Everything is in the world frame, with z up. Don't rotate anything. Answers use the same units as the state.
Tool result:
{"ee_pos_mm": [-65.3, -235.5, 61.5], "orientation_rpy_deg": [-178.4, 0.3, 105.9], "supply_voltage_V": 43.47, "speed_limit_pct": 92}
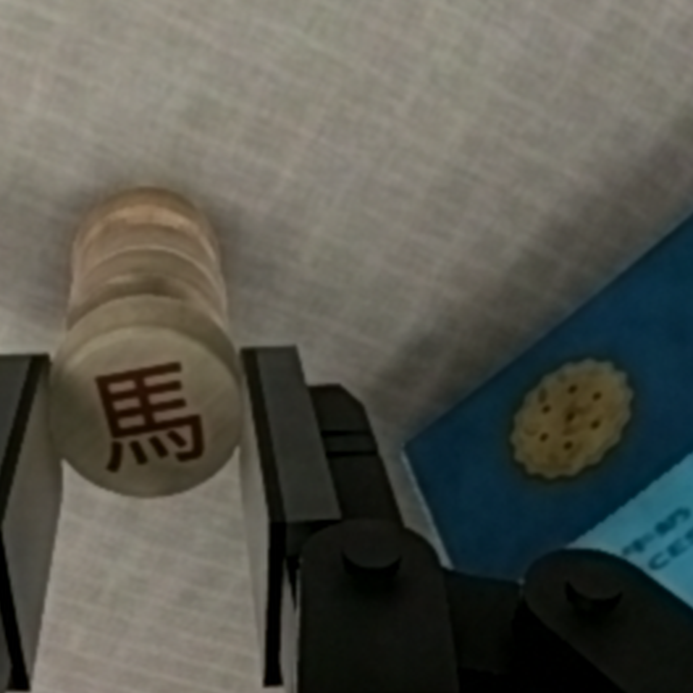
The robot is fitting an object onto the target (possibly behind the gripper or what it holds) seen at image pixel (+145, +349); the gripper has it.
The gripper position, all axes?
[-65.3, -235.5, 61.5]

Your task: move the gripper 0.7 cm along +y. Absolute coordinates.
[-65.3, -228.5, 61.5]
